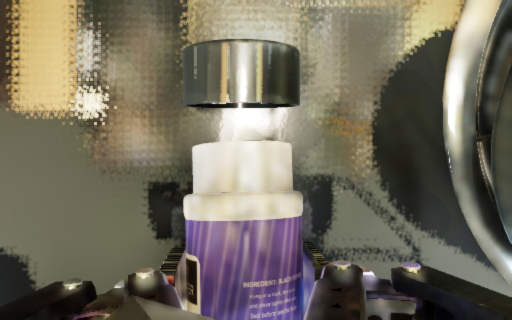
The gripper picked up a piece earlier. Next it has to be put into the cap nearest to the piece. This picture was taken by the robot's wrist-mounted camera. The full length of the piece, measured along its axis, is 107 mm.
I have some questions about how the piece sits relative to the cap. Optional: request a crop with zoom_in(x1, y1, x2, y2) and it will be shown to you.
zoom_in(90, 40, 370, 320)
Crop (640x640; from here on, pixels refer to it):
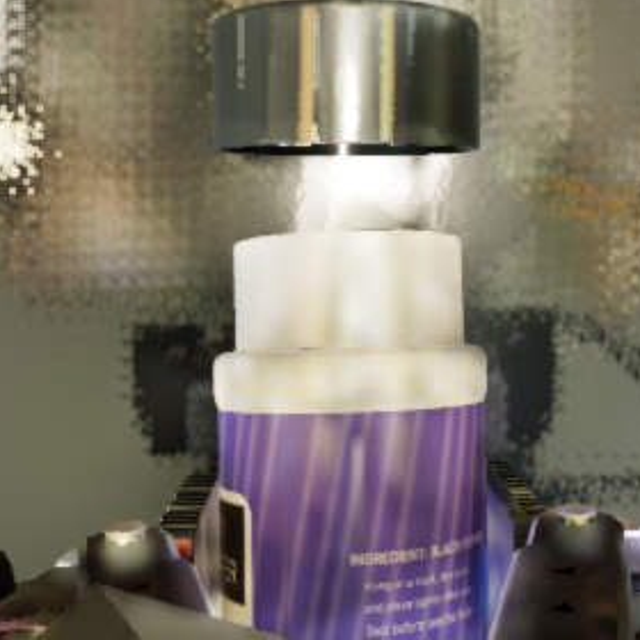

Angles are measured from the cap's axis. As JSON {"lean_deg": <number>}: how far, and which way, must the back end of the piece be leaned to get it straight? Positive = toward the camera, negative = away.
{"lean_deg": -9}

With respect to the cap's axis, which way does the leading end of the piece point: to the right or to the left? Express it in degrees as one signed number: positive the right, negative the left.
-1

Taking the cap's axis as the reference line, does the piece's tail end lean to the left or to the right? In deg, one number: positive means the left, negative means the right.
-1

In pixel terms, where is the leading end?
[347, 243]

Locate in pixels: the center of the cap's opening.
[346, 150]

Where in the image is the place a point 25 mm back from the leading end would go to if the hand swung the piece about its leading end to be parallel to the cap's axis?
[347, 387]

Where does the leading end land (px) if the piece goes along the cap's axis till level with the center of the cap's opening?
[347, 150]
